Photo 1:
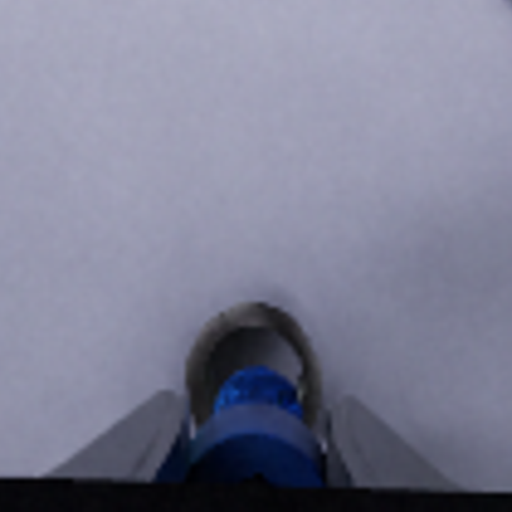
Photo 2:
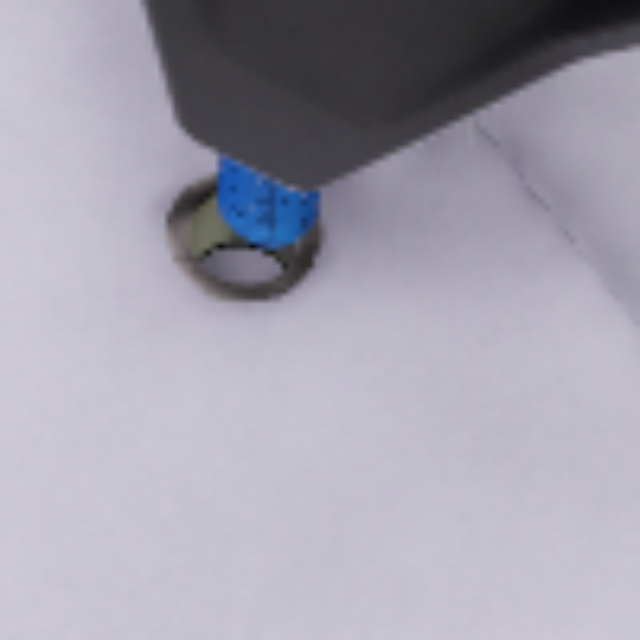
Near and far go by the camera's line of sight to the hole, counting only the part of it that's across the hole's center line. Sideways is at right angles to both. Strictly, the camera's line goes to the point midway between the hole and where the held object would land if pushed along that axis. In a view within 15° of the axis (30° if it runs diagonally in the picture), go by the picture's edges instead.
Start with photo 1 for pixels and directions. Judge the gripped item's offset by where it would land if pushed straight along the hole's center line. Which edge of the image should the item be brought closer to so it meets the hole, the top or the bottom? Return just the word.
top
